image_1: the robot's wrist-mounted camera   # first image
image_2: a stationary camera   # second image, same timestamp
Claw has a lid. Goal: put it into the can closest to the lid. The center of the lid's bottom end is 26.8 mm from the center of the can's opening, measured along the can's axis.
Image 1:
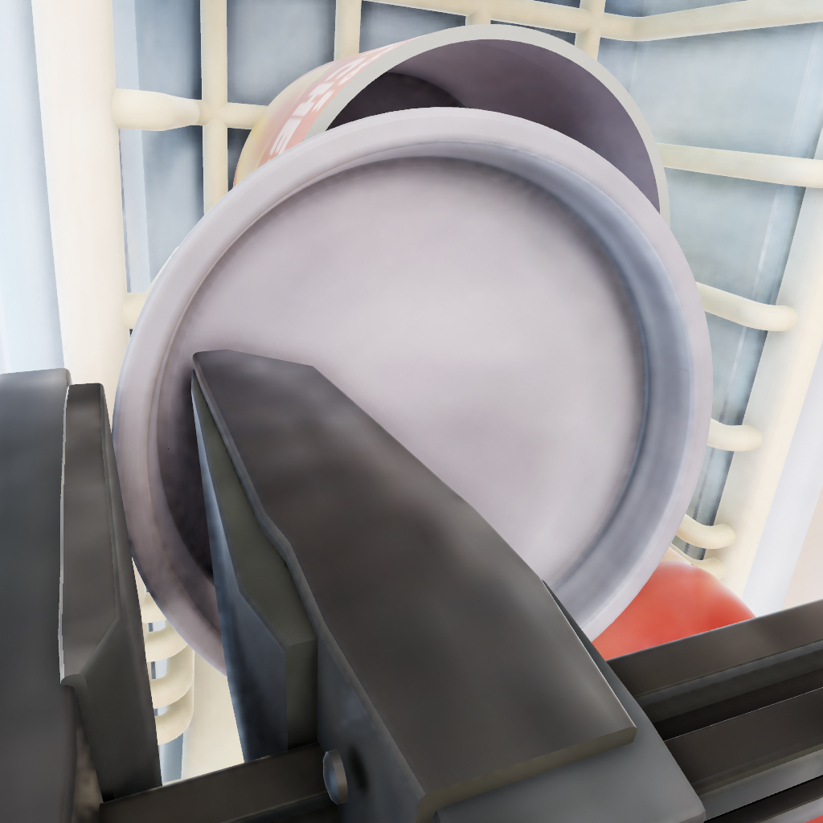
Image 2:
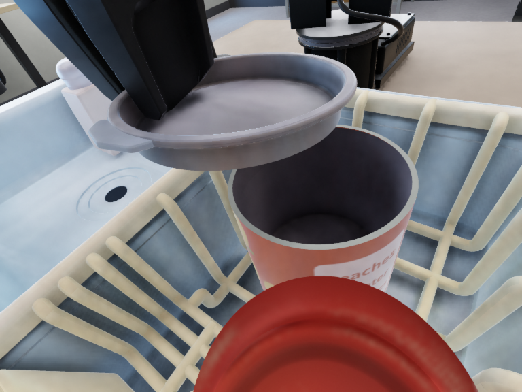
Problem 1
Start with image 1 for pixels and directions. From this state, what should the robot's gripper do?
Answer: Tilt the lid's back end 7° down in the image, pivoting on its leading end. Shift the lid 19 mm right and 11 mm up in the image. Then guide it straight in.
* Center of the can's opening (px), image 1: (485, 266)
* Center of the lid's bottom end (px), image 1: (424, 425)
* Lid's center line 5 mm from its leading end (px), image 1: (440, 438)
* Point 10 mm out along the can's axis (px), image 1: (515, 281)
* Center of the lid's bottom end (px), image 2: (236, 113)
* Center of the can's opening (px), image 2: (316, 173)
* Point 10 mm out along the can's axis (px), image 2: (315, 150)
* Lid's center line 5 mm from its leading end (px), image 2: (233, 96)
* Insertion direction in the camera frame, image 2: [0.17, 0.70, 0.69]
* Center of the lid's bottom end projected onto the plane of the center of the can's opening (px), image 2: (253, 181)
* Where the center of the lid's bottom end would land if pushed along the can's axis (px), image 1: (362, 353)
